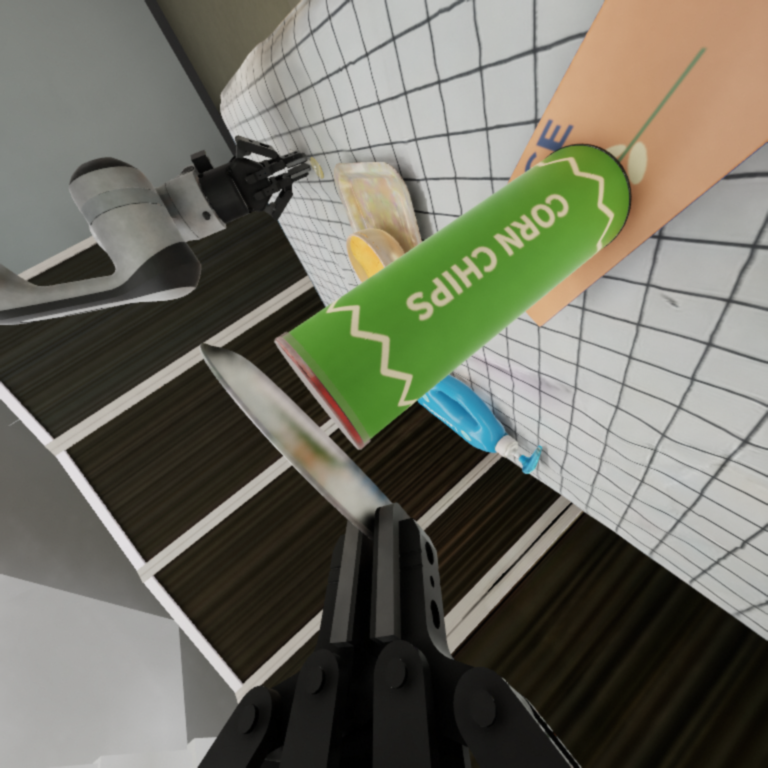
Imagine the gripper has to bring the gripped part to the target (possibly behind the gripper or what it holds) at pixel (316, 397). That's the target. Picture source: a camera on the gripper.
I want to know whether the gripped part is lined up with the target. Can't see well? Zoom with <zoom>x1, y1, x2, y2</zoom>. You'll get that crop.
<zoom>140, 270, 490, 620</zoom>
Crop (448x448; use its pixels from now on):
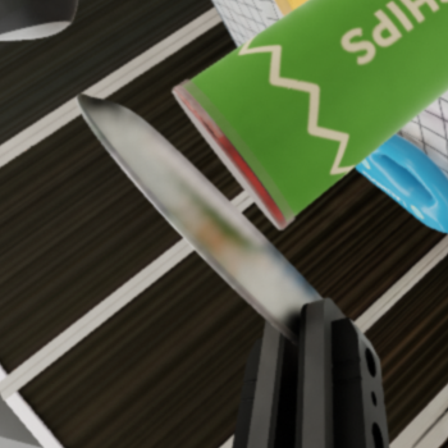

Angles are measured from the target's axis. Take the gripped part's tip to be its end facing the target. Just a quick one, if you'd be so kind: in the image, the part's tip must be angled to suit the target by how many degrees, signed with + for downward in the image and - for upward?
+6.5°
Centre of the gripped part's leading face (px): (237, 212)
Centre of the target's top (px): (226, 162)
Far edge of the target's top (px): (226, 167)
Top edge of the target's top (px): (171, 92)
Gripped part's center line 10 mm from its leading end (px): (218, 230)
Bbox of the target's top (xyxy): [170, 89, 281, 231]
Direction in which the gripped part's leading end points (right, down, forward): [0.69, -0.69, 0.21]
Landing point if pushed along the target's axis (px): (253, 198)
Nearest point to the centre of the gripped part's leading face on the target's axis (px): (208, 176)
